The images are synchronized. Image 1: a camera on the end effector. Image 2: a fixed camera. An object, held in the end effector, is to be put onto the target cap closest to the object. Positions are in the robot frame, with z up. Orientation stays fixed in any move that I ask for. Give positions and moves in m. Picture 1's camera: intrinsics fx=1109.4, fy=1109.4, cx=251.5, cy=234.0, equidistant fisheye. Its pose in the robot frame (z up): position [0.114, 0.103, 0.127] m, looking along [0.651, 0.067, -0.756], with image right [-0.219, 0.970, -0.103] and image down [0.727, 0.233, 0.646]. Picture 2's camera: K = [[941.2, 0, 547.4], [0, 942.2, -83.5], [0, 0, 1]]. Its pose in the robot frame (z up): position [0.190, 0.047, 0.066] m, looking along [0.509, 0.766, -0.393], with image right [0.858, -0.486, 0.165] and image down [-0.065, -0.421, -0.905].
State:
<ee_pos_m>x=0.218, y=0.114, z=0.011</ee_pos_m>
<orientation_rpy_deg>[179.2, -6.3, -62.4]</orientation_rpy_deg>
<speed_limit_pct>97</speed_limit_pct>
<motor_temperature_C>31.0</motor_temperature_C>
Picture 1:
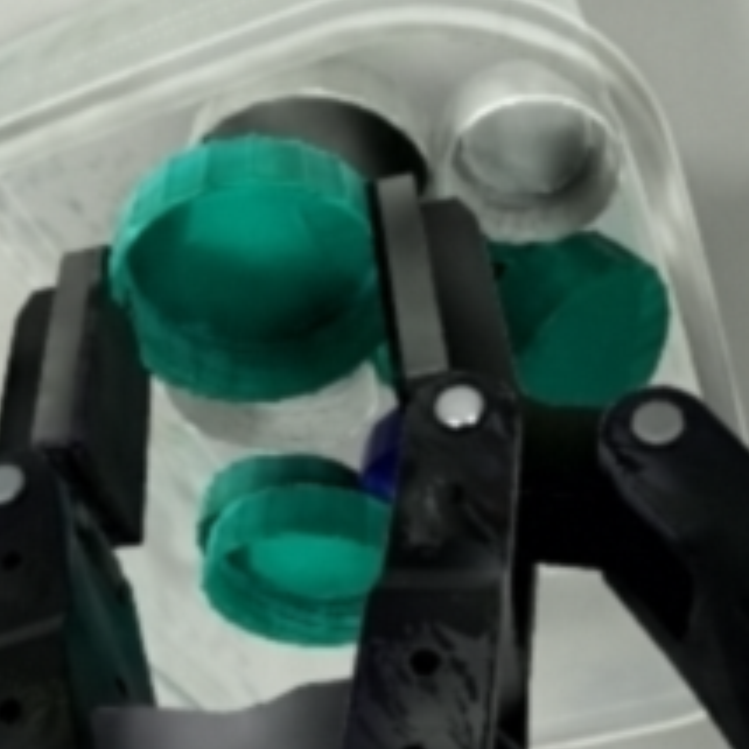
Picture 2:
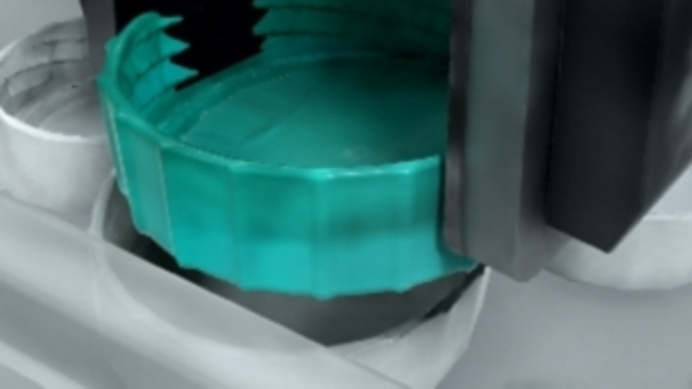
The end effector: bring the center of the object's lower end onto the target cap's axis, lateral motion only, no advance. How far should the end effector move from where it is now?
x=-0.002, y=0.007, z=0.000
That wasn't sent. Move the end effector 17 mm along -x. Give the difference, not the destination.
x=-0.017, y=0.000, z=0.000
